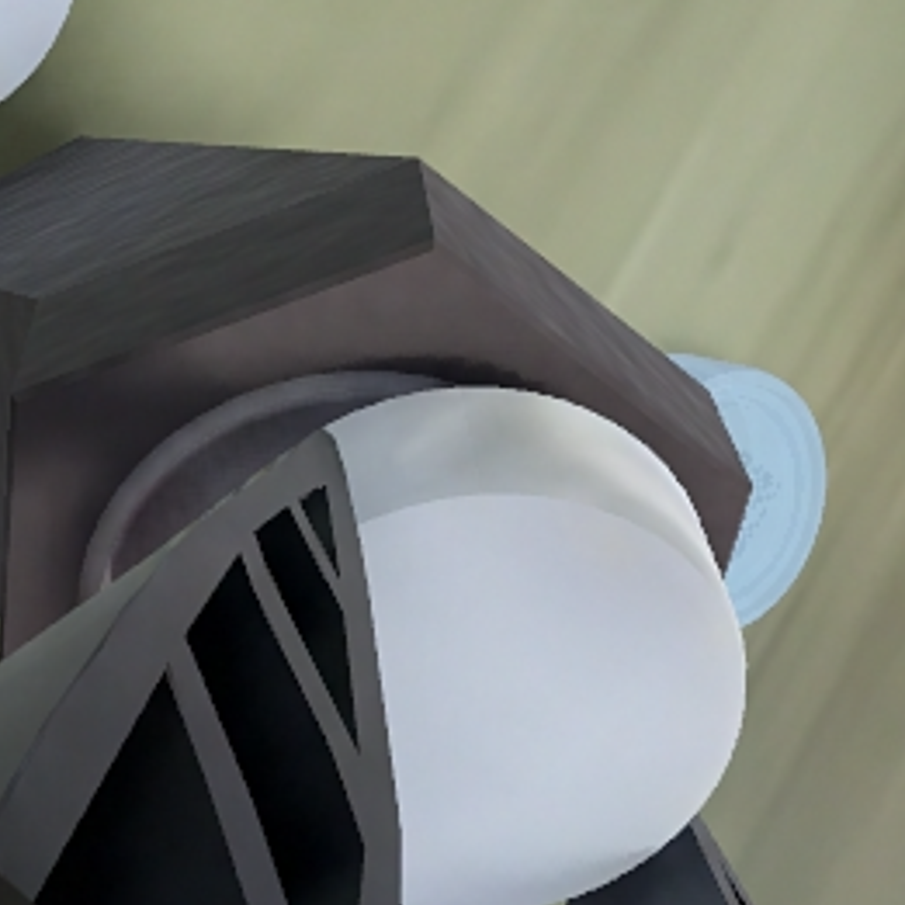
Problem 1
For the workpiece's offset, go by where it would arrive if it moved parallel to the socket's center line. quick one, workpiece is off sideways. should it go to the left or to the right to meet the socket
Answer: to the left
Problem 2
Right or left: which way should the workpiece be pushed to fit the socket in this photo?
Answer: It should be pushed to the left.
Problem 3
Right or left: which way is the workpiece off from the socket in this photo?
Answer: It's off to the right.
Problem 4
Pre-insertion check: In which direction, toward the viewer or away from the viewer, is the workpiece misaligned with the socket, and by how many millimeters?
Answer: Toward the viewer, 3 mm
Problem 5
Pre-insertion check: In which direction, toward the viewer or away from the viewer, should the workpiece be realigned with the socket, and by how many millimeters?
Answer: Away from the viewer, 3 mm
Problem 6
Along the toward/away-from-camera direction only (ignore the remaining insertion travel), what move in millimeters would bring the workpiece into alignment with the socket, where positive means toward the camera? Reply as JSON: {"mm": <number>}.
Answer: {"mm": -3}
